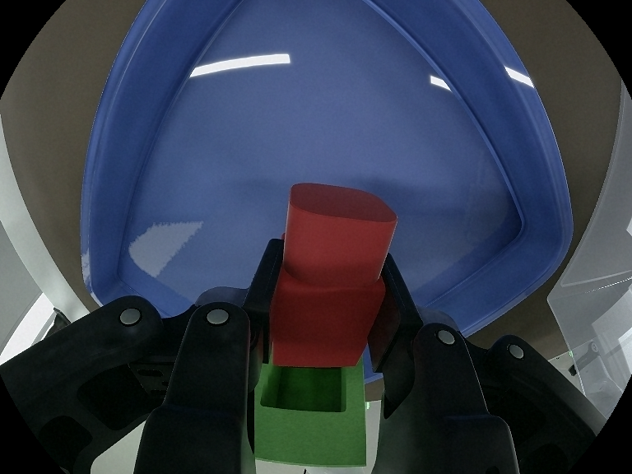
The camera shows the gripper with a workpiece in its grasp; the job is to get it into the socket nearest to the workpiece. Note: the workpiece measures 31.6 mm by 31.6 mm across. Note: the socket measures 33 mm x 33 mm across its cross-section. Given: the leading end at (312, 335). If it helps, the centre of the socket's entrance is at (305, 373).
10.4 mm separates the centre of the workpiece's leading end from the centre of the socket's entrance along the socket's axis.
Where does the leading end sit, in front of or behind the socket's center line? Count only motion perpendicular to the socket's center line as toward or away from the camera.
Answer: Behind
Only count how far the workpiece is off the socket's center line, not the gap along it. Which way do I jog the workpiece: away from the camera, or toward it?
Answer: toward
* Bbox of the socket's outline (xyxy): [259, 338, 346, 412]
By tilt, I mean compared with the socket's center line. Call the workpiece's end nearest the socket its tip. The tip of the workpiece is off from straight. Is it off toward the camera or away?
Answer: toward
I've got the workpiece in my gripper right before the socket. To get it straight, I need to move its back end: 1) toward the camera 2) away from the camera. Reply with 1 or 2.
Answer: 1
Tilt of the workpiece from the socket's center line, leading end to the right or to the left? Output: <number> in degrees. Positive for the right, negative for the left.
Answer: -11
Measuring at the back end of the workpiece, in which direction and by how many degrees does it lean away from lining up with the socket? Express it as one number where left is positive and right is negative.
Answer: -11°
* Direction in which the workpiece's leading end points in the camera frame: [-0.15, 0.88, 0.45]
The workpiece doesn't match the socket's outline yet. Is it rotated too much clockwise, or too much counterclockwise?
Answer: It's rotated too much counterclockwise.
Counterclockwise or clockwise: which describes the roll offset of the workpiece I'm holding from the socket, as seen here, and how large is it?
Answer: Counterclockwise, 8°.
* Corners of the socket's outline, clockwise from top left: (272, 338), (345, 341), (346, 412), (259, 405)
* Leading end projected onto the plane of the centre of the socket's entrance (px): (313, 347)
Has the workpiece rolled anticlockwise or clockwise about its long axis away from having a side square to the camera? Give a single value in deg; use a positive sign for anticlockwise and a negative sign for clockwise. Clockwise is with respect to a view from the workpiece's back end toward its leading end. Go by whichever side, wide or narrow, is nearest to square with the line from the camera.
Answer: 14
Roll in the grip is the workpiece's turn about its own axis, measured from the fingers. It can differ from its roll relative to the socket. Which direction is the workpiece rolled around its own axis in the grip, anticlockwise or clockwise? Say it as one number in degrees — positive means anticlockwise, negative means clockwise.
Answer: 8
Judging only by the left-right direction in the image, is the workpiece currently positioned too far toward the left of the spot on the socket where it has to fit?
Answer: No
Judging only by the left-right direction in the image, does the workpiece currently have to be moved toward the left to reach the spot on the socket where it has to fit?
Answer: Yes
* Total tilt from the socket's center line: 12 degrees
